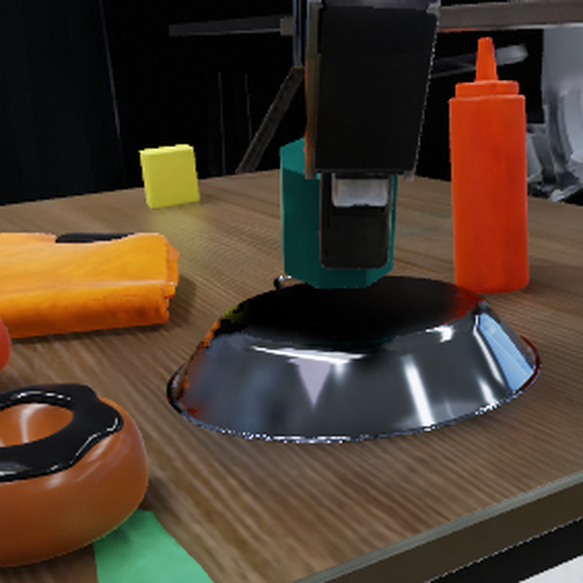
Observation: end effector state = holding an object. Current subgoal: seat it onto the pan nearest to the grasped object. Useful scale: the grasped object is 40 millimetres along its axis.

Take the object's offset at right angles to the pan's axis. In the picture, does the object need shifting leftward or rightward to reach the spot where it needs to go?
It needs shifting rightward.

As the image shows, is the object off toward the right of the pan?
No

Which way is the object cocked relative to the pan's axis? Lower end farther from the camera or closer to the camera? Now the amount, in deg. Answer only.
16.1 degrees farther

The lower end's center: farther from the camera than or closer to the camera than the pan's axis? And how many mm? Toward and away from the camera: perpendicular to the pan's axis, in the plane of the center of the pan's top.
Can't tell exactly from this view: probably between 10.0 mm closer and 2.0 mm farther. A closer look or another angle would help.
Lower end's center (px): (336, 261)
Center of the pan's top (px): (353, 305)
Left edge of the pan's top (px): (226, 314)
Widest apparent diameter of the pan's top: 252 px
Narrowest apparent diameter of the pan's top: 70 px
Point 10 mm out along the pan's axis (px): (351, 278)
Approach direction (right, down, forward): [0.05, 0.95, 0.30]
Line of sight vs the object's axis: 60.6 degrees
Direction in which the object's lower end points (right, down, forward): [-0.07, 0.84, 0.54]
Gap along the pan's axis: 17.8 mm
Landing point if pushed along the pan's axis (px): (340, 310)
